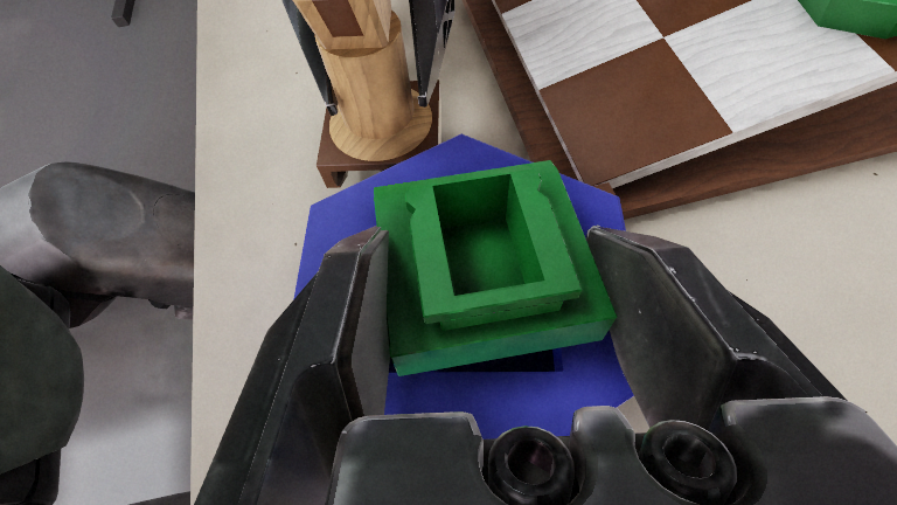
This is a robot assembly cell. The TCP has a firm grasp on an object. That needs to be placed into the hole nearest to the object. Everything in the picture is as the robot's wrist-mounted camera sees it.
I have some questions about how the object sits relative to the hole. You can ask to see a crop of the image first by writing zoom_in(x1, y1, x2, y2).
zoom_in(250, 95, 660, 505)
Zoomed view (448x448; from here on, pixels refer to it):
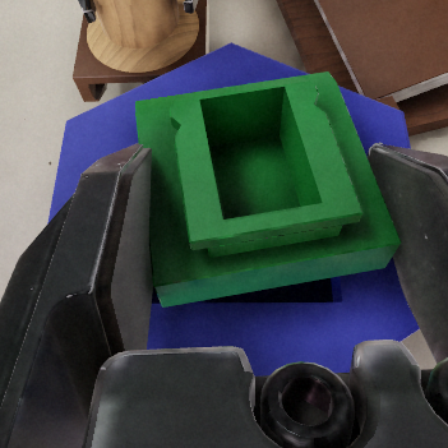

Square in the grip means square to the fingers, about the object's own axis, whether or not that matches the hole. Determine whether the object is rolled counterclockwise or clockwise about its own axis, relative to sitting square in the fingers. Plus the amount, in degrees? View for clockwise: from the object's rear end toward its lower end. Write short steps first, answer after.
Across its lower end, its midline runs from (151, 208) to (351, 174)
Square in the fingers, that would run from (150, 195) to (354, 186)
So it's rolled about 8° counterclockwise
So: counterclockwise, 8 degrees

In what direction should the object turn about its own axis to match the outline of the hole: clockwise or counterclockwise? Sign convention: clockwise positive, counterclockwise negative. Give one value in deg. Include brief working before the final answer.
Across its lower end, its midline runs from (151, 208) to (351, 174)
Matched to the hole, that would run from (151, 192) to (355, 190)
So it's rolled about 10° counterclockwise
So: 10

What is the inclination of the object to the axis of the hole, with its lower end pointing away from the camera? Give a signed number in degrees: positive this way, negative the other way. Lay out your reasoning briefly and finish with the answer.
If it were straight, the object would be seen about 26° from end-on
It's seen about 31° from end-on
Its rear end leans 31 - 26 = 5° away from the camera, so its lower end points toward the camera
So: -5

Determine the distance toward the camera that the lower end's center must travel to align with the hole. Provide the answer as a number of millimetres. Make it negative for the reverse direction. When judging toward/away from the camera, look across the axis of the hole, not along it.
-0.1
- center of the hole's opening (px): (232, 204)
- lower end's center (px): (252, 191)
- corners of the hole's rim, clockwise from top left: (142, 124), (322, 119), (342, 302), (125, 303)
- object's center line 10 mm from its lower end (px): (253, 166)
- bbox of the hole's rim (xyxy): [125, 119, 342, 303]
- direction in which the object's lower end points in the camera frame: [0.04, 0.54, 0.84]
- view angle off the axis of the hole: 25 degrees
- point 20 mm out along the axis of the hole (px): (228, 161)
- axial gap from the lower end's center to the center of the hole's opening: 6.5 mm
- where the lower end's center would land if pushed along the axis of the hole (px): (252, 203)
